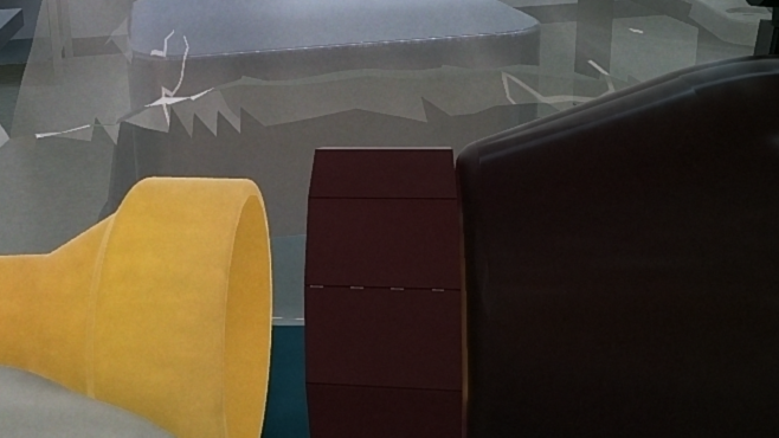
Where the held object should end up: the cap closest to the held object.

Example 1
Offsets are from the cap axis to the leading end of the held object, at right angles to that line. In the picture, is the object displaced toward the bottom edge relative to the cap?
No
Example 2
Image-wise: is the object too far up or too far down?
Too far up
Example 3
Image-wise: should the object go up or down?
Down
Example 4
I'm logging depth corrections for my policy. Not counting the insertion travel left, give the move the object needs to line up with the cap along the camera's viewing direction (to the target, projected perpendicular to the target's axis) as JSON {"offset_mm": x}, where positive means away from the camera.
{"offset_mm": 22.6}
